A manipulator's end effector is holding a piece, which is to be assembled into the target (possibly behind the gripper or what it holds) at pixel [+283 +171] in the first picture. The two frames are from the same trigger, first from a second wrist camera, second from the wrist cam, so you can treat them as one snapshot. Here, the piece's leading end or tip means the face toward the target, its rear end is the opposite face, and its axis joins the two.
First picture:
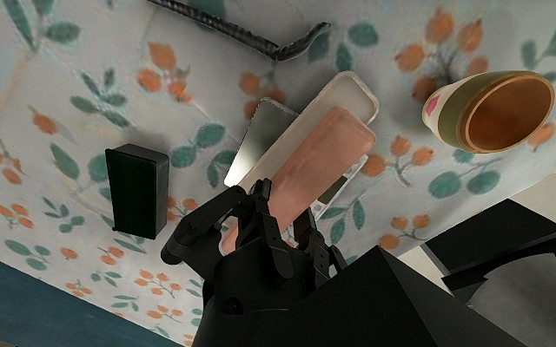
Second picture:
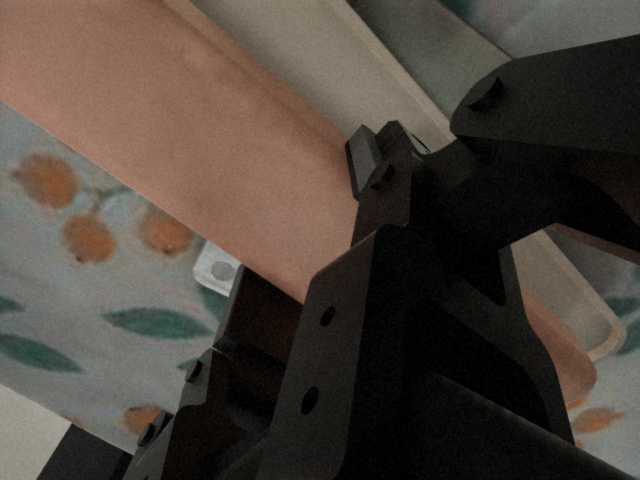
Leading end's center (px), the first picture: (284, 194)
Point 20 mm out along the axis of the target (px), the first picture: (282, 180)
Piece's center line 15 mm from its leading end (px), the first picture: (283, 203)
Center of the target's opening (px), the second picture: (412, 212)
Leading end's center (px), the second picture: (330, 218)
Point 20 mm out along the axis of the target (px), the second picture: (425, 244)
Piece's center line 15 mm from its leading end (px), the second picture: (328, 241)
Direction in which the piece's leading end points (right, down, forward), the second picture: [0.06, -0.49, 0.87]
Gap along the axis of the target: 4.4 mm
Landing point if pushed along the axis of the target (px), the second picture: (330, 211)
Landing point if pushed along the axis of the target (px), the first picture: (284, 192)

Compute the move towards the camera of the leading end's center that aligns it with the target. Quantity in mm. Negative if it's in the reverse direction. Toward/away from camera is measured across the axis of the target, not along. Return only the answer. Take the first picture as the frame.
25.7

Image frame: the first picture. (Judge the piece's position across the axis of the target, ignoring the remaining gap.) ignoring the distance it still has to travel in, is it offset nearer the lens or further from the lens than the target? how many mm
further from the lens, 25.7 mm

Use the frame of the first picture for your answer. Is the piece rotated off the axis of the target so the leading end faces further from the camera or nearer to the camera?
Nearer

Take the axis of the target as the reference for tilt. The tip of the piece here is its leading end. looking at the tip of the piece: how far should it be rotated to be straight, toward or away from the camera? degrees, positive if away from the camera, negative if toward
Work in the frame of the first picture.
+1.7°

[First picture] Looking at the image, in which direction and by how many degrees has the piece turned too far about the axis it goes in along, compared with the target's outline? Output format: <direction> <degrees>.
counterclockwise 4.6
